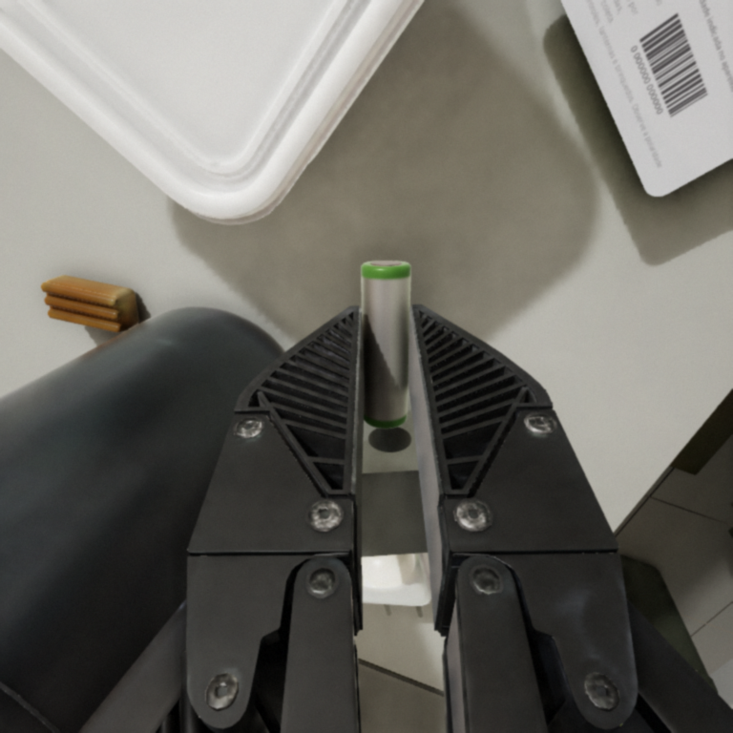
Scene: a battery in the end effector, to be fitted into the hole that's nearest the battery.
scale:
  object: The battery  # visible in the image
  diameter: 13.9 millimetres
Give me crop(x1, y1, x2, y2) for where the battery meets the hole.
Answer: crop(260, 290, 500, 530)
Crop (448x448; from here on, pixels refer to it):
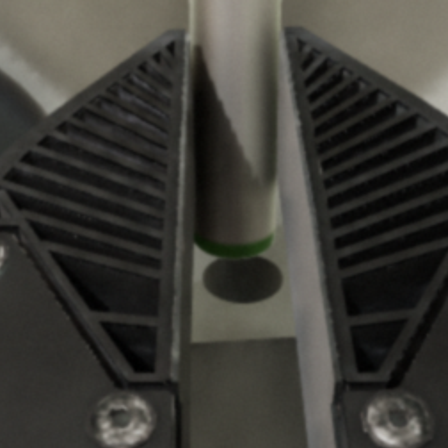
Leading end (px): [233, 246]
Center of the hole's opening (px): [242, 277]
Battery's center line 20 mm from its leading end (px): [234, 138]
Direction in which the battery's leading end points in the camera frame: [0.01, 0.93, 0.37]
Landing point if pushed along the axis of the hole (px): [233, 293]
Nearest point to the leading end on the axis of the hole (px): [242, 231]
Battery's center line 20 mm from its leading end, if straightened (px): [233, 143]

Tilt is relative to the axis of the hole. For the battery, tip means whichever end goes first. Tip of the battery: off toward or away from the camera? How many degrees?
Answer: Toward, 6°

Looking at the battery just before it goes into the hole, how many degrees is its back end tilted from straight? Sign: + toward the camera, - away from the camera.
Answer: -6°

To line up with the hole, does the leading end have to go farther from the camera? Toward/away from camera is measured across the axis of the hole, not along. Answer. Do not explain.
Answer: Yes

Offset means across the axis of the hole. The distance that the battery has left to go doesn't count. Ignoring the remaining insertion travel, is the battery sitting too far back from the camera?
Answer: No.
